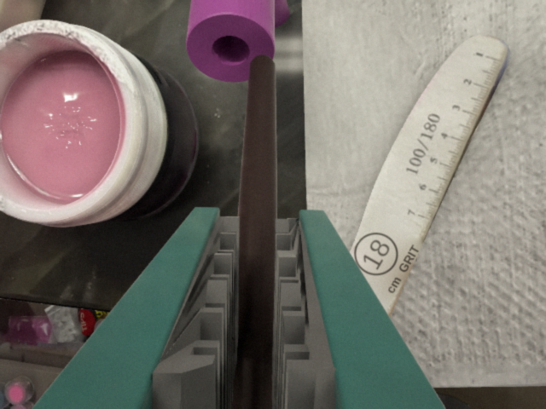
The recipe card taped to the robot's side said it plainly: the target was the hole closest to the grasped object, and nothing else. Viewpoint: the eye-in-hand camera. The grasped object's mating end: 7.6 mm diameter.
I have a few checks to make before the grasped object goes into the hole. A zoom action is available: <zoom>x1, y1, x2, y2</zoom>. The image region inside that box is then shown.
<zoom>160, 0, 350, 190</zoom>
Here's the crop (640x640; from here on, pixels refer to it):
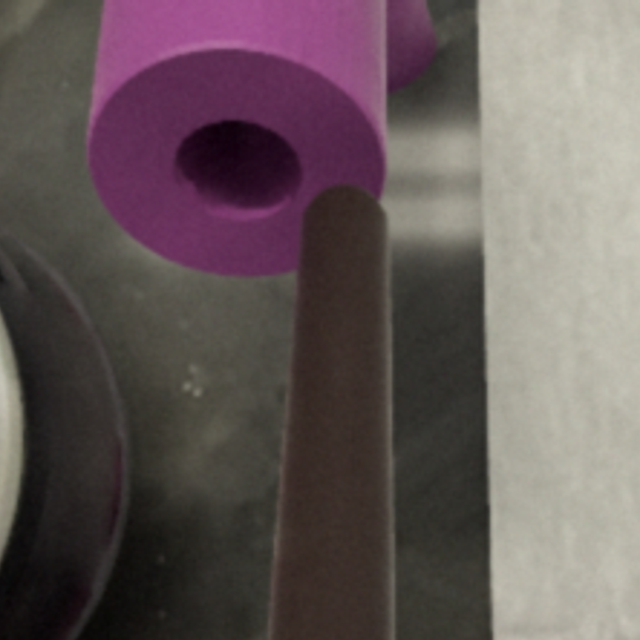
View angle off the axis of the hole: 42.6 degrees
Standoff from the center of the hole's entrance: 5.7 mm
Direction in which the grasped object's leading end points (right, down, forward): [0.01, -0.87, 0.49]
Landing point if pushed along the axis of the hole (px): (346, 153)
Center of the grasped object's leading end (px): (345, 206)
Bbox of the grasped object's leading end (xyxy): [304, 174, 386, 236]
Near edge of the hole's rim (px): (237, 120)
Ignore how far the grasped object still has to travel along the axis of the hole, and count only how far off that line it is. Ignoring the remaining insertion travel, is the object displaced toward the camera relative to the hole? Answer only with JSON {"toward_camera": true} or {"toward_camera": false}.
{"toward_camera": true}
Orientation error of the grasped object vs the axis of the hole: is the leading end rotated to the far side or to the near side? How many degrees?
Near side, 0.1 degrees
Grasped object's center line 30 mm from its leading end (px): (334, 534)
